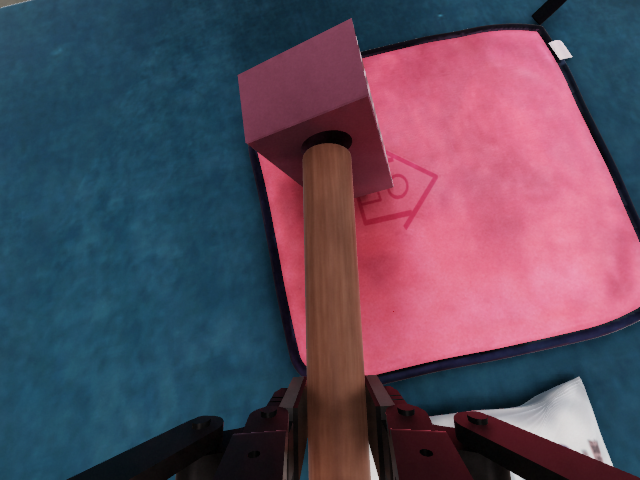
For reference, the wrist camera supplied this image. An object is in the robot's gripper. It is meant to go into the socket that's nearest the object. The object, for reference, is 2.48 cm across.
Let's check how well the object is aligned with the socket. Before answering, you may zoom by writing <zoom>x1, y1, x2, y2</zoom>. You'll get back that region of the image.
<zoom>190, 100, 430, 340</zoom>
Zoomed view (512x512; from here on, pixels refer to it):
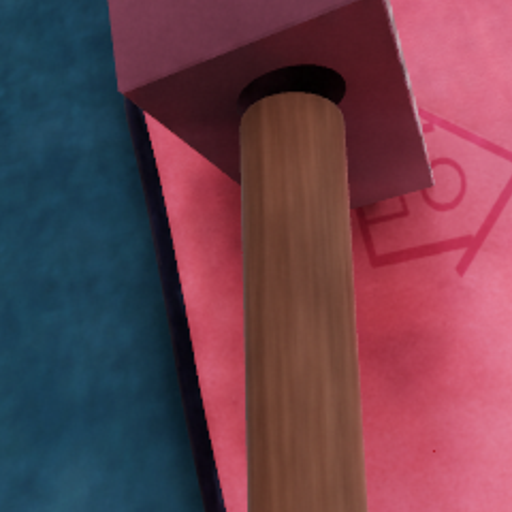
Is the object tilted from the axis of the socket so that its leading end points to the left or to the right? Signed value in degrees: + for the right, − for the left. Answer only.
7
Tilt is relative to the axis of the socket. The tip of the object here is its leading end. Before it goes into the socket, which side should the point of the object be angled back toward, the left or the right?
It should be angled back toward the left.
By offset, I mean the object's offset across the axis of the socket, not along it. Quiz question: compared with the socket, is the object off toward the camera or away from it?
Away from it
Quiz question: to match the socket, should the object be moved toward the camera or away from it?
Toward it
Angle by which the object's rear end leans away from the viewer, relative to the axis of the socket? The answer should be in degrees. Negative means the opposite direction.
-1
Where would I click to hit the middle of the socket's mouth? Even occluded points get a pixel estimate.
[291, 99]
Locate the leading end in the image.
[291, 116]
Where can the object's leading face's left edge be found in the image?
[242, 120]
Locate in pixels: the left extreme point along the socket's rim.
[237, 110]
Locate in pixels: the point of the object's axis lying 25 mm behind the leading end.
[295, 214]
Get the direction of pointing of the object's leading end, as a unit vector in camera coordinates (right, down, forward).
[-0.03, -0.98, 0.20]
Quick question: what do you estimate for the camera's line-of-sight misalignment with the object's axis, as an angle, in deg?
60°
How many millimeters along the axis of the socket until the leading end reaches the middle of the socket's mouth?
2.3 mm
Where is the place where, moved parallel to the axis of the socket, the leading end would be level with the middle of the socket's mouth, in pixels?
[289, 107]
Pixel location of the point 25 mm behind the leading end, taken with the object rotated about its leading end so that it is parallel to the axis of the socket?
[309, 213]
